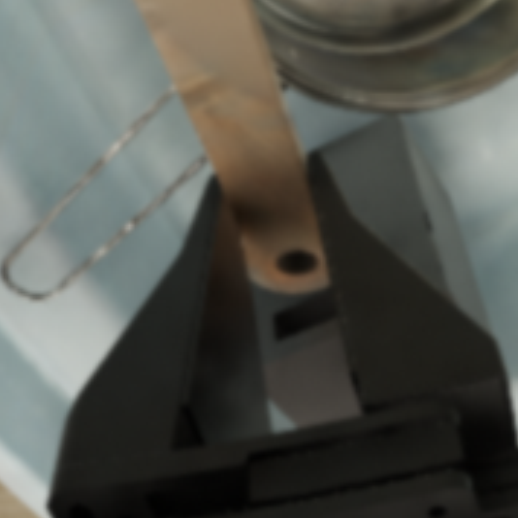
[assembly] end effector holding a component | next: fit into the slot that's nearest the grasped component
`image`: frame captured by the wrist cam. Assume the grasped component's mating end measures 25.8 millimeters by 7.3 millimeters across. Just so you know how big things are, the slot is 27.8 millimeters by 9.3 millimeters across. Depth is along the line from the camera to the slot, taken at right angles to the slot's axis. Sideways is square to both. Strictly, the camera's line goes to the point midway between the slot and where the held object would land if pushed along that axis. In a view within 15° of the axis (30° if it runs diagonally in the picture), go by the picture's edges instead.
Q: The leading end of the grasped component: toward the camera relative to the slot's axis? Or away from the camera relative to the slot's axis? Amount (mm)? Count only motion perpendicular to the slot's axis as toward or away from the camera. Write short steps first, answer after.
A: Leading end at [309, 279], slot at [324, 307]
Gap along the axis ≈ 5.8 mm
Pushed straight in, it lands at [320, 293]
Its miss has a component of 13.4 px away from the camera
Scale that way ≈ 2.82 px/mm
Offset = 13.4 / 2.82 = 4.8 mm
Answer: away, 4.8 mm
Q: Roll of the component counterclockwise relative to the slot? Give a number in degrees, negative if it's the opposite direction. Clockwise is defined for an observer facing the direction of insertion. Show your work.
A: Across its leading end, its midline runs from [285, 284] to [333, 275]
Matched to the slot, that would run from [285, 285] to [333, 273]
So it's rolled about 4° clockwise
Answer: -4
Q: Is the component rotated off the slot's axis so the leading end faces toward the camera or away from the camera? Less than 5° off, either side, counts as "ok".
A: away
